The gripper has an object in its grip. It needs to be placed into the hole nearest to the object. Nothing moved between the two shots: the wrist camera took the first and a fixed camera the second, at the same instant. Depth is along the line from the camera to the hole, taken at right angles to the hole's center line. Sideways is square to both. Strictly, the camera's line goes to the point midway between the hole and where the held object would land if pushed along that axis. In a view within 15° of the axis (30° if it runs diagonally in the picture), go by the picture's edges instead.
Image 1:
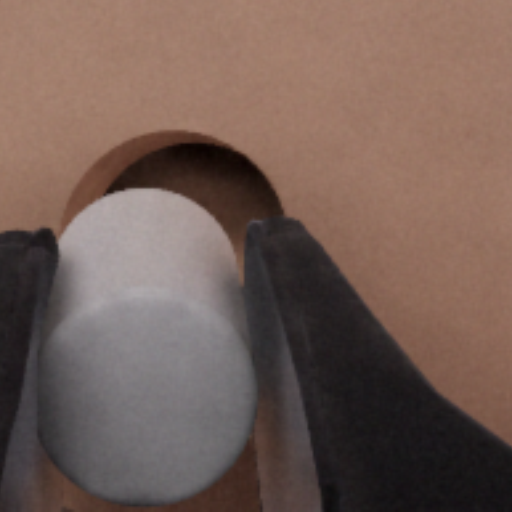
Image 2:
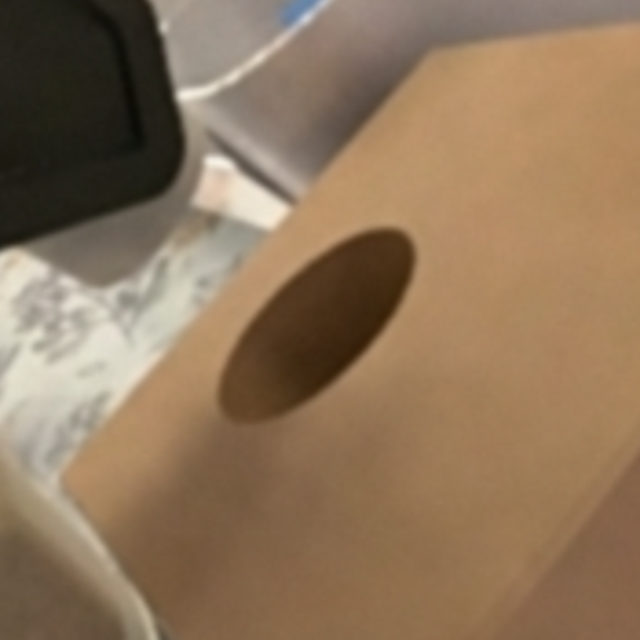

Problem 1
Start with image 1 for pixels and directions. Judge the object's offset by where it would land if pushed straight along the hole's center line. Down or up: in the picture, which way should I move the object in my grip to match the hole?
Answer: up

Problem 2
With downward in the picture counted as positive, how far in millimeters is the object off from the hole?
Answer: +3 mm

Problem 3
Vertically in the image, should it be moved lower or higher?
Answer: Higher

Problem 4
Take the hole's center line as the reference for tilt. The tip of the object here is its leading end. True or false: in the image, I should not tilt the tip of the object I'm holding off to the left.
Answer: True

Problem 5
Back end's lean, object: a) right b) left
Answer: a

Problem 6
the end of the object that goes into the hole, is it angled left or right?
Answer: left

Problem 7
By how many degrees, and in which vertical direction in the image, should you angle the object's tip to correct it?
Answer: 16° down

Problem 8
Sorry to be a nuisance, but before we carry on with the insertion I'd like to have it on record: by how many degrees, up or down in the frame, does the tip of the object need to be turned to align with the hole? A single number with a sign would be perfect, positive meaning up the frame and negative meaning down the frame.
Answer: -16°
